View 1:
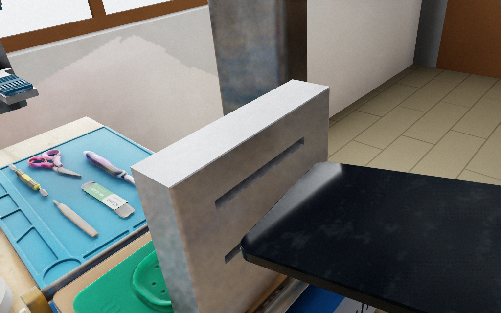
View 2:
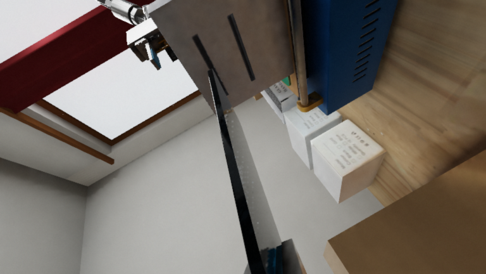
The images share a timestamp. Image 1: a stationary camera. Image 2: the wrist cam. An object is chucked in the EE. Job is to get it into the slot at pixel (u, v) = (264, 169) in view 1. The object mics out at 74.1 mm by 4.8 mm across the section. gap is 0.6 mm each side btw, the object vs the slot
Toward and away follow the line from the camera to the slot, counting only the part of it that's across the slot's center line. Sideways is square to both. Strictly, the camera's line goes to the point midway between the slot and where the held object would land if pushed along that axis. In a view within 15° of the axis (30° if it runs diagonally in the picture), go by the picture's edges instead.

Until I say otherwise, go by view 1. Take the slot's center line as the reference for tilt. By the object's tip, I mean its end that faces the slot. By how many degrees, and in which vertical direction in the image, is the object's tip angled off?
10° down
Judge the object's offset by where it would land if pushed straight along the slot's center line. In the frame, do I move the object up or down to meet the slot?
up
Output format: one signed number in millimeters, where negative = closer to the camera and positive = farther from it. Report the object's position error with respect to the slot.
-17
